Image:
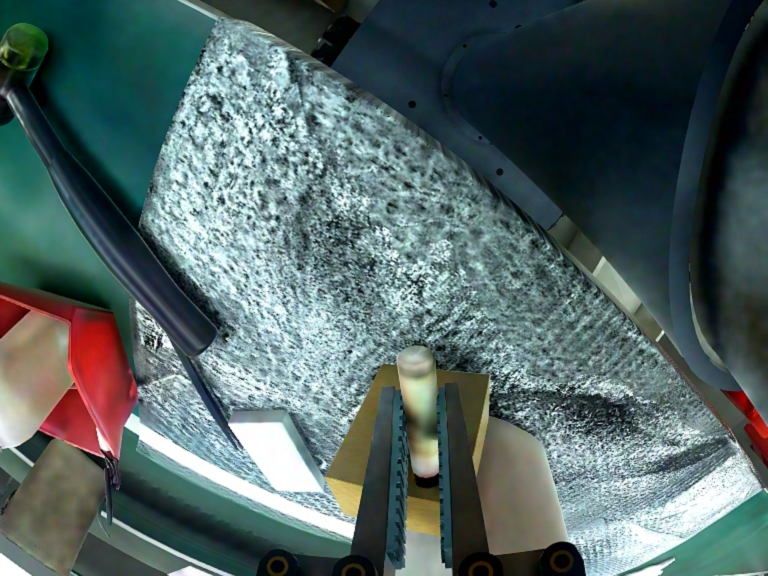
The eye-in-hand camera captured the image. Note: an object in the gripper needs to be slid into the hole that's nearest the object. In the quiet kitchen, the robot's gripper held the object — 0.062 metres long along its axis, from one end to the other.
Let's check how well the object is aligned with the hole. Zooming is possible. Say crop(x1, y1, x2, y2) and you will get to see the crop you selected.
crop(360, 370, 490, 500)
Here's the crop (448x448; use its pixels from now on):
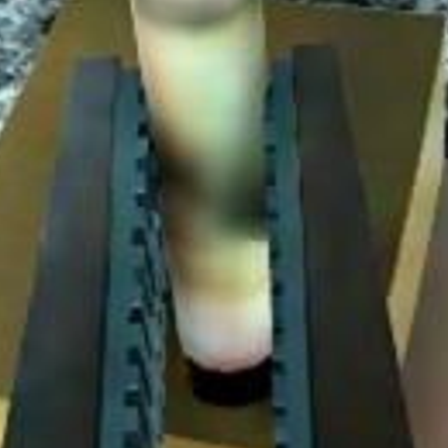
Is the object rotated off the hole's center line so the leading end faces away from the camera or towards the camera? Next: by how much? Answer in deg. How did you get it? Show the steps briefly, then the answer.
If it were straight, the object would be seen about 33° from end-on
It's seen about 37° from end-on
Its back end leans 37 - 33 = 4° away from the camera, so its leading end points towards the camera
Answer: 4° towards
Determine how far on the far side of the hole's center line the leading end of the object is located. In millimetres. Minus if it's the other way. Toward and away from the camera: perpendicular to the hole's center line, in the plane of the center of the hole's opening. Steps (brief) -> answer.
Leading end at (230, 336), hole at (234, 357)
Gap along the axis ≈ 0.4 mm
Pushed straight in, it lands at (230, 338)
Its miss has a component of 19.1 px away from the camera
Scale that way ≈ 6.6 px/mm
Offset = 19.1 / 6.6 = 2.9 mm
Answer: 2.9
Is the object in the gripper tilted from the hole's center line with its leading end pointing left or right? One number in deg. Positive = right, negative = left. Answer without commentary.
-1
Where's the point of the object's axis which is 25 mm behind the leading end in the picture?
(217, 206)
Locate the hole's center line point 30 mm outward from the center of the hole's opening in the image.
(213, 213)
